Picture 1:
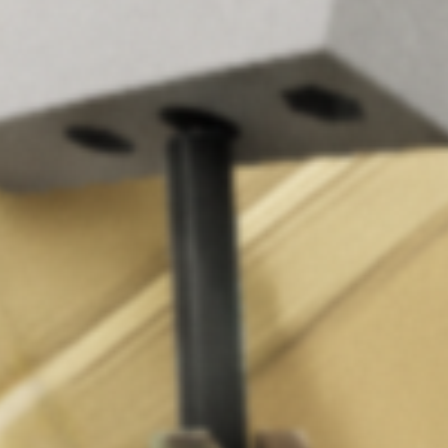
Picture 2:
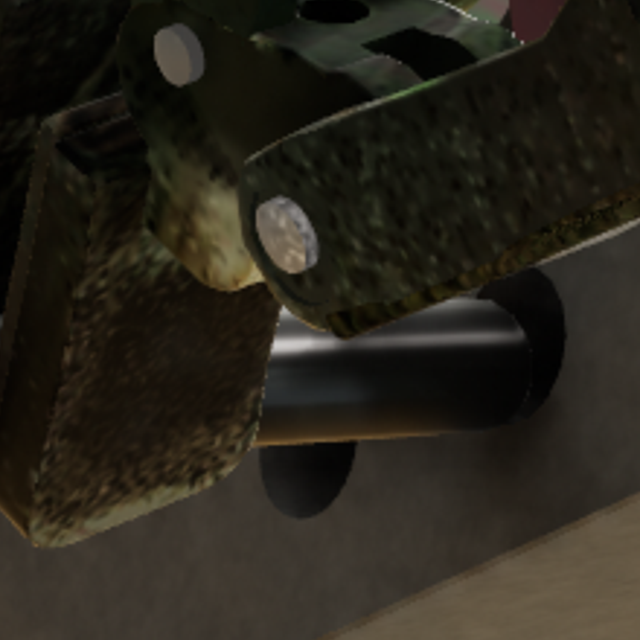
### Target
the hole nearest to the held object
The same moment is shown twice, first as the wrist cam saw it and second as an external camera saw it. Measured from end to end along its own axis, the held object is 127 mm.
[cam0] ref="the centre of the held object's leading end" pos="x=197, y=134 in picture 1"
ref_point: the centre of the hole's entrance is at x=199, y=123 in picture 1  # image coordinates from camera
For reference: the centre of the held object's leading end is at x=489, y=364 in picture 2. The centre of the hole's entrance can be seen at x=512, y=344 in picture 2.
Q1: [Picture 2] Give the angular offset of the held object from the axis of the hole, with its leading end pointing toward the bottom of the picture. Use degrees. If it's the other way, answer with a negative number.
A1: -8
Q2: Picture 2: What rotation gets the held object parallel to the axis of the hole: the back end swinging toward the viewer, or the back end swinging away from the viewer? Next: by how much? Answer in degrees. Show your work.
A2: Leading end at x=489, y=364
20 mm back along its center line: x=338, y=372
If it were straight, that would be at x=298, y=326
The difference has a component of 39.6 px toward the viewer
At about 7.93 px/mm, that's 39.6 / 7.93 = 5.0 mm
Its back end leans asin(5.0 / 20) = 14° that way, so its leading end points away from the viewer
Final answer: Away, 14°
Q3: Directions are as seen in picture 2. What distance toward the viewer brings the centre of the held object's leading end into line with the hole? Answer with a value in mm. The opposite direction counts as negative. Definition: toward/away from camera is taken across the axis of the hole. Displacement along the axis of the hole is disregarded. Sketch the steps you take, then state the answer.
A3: Picture 2: leading end at x=489, y=364, hole at x=512, y=344
Picture 1: leading end at x=197, y=134, hole at x=199, y=123
Let g be the gap along the axis, d the offset away from picture 2's camera, and s the offset downward in picture 2
s ≈ 2.0 mm
In picture 2 it looks 1.5 mm out along the axis: 0.77 g + 0.64 d = 1.5
In picture 1 it looks 0.1 mm across the axis (right is positive): -0.89 d + 0.45 s = 0.1
Solving: g = 1.2 mm, d = 0.9 mm
Final answer: 0.9
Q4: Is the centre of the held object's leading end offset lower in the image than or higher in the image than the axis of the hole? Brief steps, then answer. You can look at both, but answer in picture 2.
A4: Leading end at x=489, y=364, hole at x=512, y=344
Gap along the axis ≈ 1.1 mm
Pushed straight in, it lands at x=500, y=366
Its miss has a component of 24.2 px toward the bottom of the picture
Scale that way ≈ 12.35 px/mm
Offset = 24.2 / 12.35 = 2.0 mm
Final answer: Lower
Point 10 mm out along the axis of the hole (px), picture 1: x=184, y=183
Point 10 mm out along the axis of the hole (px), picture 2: x=418, y=325
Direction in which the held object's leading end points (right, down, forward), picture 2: [0.55, -0.05, 0.83]
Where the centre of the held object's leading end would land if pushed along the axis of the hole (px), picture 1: x=198, y=127
